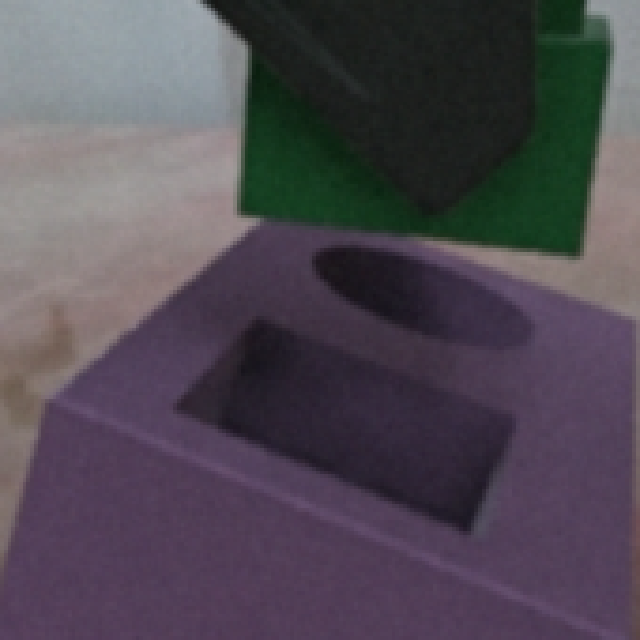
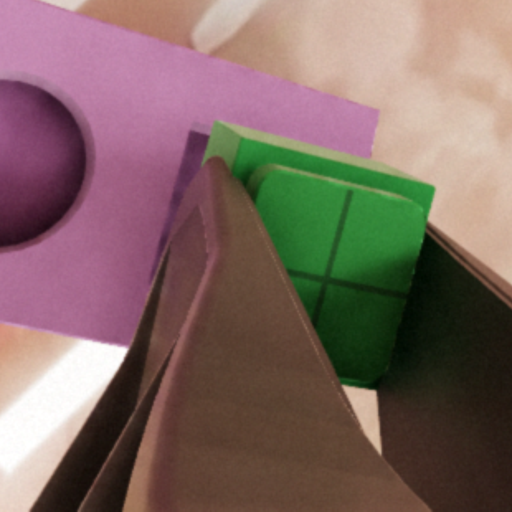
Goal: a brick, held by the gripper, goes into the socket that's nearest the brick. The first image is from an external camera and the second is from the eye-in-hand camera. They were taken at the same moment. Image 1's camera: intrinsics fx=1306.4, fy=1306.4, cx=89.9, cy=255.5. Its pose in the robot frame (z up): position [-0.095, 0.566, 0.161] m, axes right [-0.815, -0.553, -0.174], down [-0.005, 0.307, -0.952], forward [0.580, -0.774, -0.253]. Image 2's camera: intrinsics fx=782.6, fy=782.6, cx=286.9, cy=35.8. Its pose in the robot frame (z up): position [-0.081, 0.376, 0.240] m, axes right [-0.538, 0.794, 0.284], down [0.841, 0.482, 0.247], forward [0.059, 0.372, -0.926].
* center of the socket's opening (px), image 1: (355, 413)
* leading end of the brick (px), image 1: (420, 202)
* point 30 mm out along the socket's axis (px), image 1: (449, 157)
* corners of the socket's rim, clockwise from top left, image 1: (256, 316), (517, 418), (486, 541), (170, 409)
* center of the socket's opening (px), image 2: (248, 223)
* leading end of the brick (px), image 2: (277, 233)
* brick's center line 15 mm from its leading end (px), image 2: (305, 260)
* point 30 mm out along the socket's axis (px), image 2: (306, 231)
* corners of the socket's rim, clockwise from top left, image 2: (192, 120), (338, 163), (303, 324), (146, 289)
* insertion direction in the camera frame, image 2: [-0.36, 0.18, 0.92]
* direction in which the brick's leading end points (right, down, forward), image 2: [-0.29, -0.03, 0.96]
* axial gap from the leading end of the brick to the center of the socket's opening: 24.0 mm
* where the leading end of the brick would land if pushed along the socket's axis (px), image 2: (234, 226)
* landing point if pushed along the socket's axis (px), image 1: (349, 401)
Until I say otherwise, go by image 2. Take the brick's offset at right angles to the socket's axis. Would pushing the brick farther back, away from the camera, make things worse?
No
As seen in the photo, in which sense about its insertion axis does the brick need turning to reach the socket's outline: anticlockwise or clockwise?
clockwise
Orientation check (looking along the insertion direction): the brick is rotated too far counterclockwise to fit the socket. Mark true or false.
True
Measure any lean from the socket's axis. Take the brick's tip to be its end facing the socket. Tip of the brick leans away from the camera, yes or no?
Yes
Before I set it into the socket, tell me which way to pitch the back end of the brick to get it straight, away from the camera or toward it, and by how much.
Away from the camera by 2°
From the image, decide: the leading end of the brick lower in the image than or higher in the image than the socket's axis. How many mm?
1.0 mm lower
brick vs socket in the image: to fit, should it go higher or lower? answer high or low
high
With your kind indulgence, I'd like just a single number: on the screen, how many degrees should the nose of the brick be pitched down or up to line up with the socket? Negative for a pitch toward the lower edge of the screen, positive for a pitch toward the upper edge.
-13°
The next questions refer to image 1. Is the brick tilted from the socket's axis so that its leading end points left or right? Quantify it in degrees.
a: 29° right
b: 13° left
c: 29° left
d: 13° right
d
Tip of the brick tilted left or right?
Right
